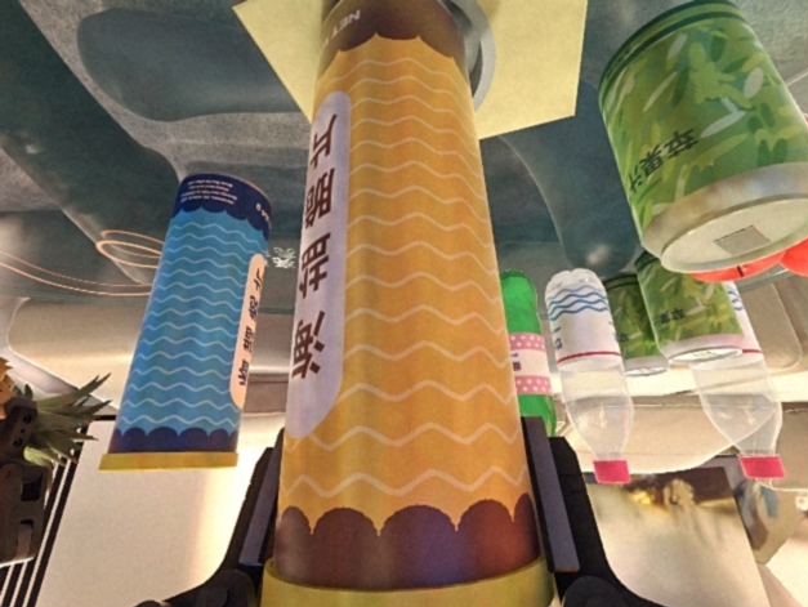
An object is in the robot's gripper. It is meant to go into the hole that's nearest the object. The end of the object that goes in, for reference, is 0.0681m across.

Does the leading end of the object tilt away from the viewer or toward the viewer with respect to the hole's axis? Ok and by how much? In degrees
away, 0.5 degrees
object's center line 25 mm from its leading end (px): [393, 105]
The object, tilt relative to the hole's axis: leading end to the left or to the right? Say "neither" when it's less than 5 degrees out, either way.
neither
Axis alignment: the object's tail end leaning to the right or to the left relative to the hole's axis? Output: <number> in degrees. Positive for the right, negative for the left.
1.1
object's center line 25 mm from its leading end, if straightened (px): [392, 106]
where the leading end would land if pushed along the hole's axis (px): [392, 64]
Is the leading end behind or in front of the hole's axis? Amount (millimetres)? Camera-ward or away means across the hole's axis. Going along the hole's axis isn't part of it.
in front, 5 mm
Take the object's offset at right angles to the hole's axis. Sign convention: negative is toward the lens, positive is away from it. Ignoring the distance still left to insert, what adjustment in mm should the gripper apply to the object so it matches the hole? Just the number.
5
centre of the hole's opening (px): [408, 75]
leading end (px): [392, 67]
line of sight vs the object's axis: 33.7 degrees
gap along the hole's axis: 2 mm
